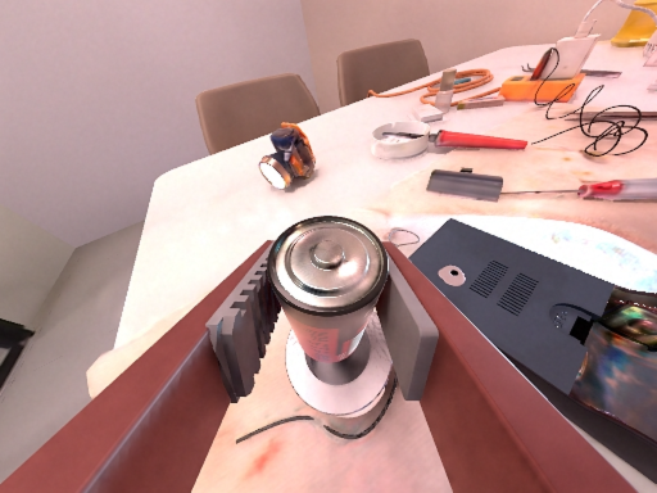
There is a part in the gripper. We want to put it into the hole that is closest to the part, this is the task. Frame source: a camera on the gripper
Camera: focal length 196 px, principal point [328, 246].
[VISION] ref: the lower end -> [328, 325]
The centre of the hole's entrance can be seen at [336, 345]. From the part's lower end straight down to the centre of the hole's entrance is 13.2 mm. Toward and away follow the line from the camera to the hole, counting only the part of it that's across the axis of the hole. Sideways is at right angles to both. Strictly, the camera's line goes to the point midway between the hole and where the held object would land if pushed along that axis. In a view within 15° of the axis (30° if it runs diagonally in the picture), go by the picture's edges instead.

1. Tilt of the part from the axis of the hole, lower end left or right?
left
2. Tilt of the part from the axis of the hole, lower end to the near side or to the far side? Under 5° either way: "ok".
far side
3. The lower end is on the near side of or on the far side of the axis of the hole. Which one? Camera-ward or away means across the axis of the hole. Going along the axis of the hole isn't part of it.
far side
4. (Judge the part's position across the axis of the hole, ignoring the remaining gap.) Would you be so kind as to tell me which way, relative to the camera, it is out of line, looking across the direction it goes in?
Away from the camera
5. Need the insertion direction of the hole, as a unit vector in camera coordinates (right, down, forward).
[0.17, 0.66, 0.73]
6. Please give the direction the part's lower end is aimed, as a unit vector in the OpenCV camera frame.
[0.01, 0.63, 0.77]
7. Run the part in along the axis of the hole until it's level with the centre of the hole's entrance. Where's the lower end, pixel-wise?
[333, 334]
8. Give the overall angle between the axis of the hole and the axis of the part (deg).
10°
